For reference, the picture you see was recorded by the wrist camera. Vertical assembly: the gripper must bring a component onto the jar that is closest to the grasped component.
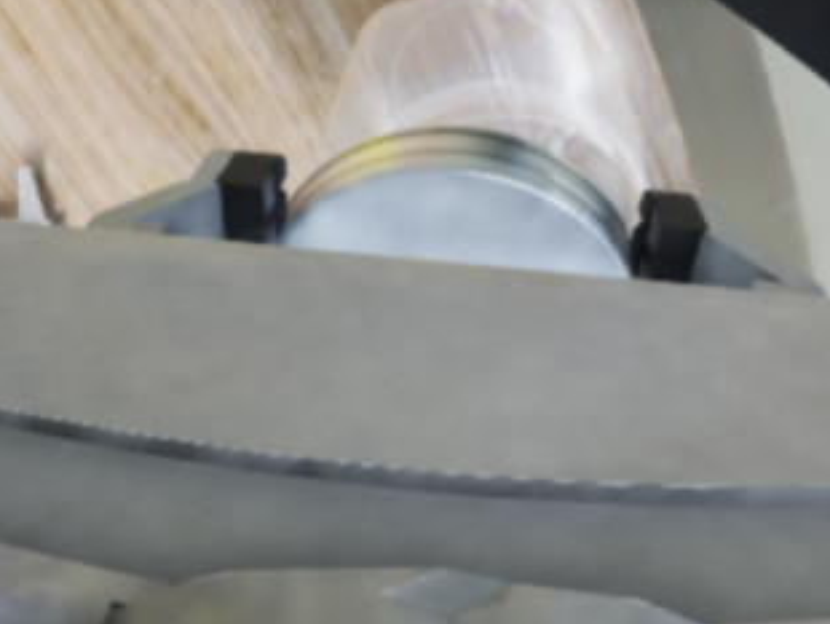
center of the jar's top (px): [501, 259]
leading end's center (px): [452, 289]
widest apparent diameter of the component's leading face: 365 px
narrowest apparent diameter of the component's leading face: 284 px
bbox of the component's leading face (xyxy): [271, 124, 636, 410]
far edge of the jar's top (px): [506, 377]
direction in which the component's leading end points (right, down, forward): [0.04, -0.62, 0.79]
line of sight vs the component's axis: 40°
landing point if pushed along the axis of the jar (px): [451, 257]
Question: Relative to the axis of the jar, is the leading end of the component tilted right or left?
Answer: right
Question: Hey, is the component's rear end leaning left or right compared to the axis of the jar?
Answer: left
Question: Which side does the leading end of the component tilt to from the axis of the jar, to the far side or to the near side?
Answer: near side
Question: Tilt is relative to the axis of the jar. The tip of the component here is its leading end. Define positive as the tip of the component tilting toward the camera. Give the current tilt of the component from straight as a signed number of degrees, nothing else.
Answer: 5
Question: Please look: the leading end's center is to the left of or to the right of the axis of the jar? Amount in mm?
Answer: 12.2 mm left
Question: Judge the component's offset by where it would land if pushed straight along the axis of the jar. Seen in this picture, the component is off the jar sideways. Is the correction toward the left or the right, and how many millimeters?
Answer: Toward the right, 12.2 mm
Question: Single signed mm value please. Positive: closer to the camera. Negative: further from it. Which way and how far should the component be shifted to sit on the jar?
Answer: -1.5
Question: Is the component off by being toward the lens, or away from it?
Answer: Toward the lens, 1.5 mm.
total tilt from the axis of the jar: 6°
